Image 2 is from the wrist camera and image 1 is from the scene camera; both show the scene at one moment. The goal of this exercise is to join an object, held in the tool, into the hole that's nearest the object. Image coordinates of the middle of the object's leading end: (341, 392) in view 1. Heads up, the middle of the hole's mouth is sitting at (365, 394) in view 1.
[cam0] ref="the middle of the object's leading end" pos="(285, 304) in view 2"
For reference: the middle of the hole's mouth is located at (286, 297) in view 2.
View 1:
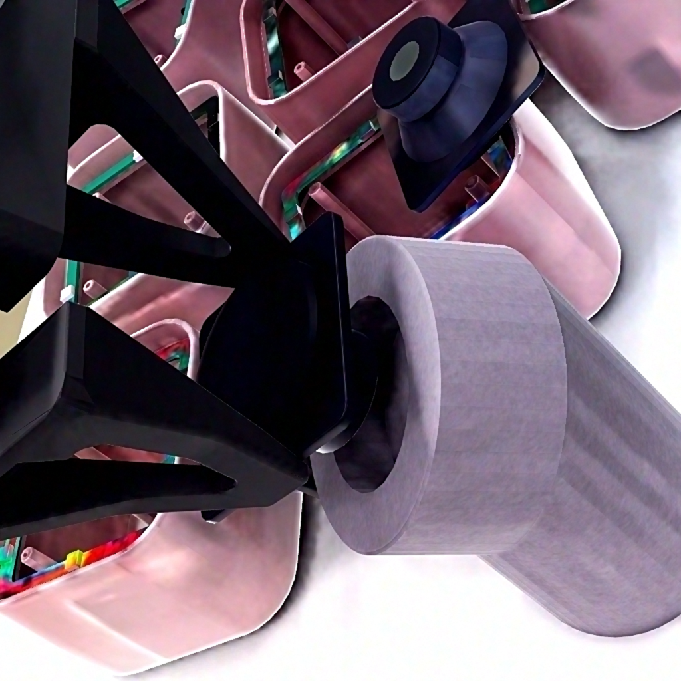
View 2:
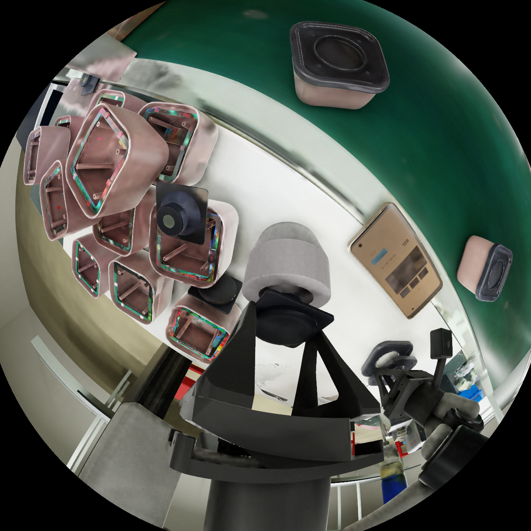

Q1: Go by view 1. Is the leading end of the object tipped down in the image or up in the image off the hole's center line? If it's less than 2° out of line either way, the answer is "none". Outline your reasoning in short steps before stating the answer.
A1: Leading end at (341, 392)
20 mm back along its center line: (266, 366)
If it were straight, that would be at (255, 389)
The difference has a component of 23.5 px up in the image
At about 4.67 px/mm, that's 23.5 / 4.67 = 5.0 mm
Its rear end leans asin(5.0 / 20) = 14° that way, so its leading end points down in the image
So: down
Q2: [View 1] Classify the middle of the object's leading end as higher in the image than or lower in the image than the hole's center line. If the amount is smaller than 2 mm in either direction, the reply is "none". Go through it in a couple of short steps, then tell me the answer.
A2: Leading end at (341, 392), hole at (365, 394)
Gap along the axis ≈ 5.8 mm
Pushed straight in, it lands at (365, 393)
Its miss has a component of 0.7 px up in the image
Scale that way ≈ 4.52 px/mm
Offset = 0.7 / 4.52 = 0.2 mm
So: none
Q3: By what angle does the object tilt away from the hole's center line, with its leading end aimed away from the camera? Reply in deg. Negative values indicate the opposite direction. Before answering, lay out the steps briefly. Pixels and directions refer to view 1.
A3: If it were straight, the object would be seen about 67° from end-on
It's seen about 58° from end-on
Its rear end leans 67 - 58 = 9° towards the camera, so its leading end points away from the camera
So: 9
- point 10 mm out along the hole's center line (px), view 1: (323, 392)
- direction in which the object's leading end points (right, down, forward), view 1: [0.80, 0.30, 0.52]
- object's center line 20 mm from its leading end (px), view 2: (283, 325)
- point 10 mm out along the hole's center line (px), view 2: (285, 309)
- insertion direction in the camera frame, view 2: [0.12, -0.83, 0.55]
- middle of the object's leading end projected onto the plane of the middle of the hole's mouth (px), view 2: (285, 297)
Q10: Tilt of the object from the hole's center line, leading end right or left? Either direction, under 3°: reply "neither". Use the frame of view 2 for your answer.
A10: neither
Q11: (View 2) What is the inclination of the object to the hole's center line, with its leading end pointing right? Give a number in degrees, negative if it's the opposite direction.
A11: -1
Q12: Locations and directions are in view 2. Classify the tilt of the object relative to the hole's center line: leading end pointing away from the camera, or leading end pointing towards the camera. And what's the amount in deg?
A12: away, 18°
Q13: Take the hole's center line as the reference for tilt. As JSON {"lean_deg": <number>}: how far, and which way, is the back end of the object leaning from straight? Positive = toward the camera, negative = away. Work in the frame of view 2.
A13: {"lean_deg": 18}
